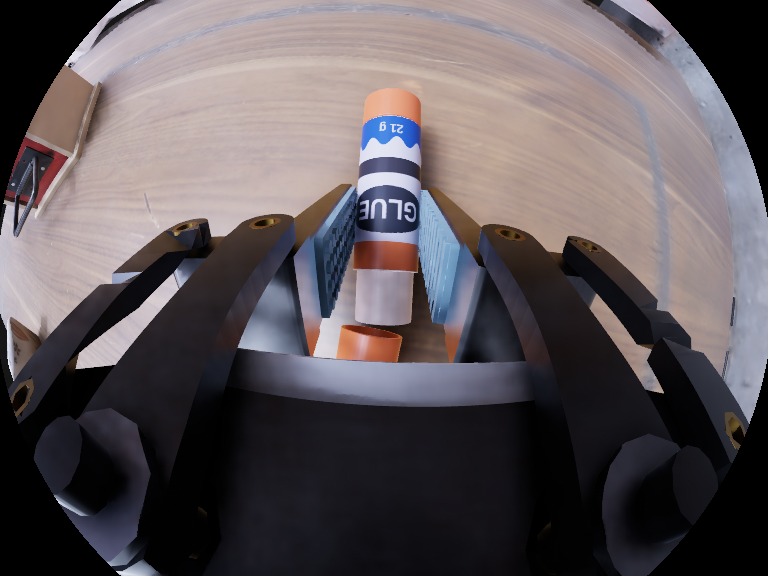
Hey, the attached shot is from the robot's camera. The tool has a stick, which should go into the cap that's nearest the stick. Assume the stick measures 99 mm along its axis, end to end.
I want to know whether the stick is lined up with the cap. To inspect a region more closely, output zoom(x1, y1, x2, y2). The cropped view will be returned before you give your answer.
zoom(220, 140, 530, 450)
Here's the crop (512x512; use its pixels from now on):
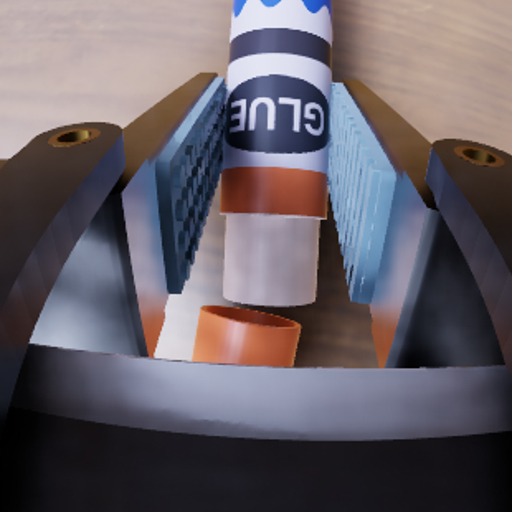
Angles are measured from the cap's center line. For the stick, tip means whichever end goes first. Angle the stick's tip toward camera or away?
toward
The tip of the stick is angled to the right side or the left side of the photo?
It is angled to the right side.
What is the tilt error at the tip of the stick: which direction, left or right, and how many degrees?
Right, 8.1°
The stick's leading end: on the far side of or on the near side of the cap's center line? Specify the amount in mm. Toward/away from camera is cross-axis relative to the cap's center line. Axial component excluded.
Unclear from this view: probably between 9.0 mm to the near side and 4.0 mm to the far side. I'd look again from closer, or from another side.
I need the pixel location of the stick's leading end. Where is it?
(269, 297)
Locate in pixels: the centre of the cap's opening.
(250, 316)
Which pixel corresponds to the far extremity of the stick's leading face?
(269, 290)
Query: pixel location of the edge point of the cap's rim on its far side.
(252, 310)
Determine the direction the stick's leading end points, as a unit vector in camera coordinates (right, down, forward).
[-0.05, 1.00, 0.05]
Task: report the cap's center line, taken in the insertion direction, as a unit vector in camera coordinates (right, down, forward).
[-0.19, 0.98, -0.03]
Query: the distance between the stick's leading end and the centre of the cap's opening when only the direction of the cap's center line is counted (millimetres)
5.8
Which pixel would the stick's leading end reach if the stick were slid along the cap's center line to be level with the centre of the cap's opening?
(265, 320)
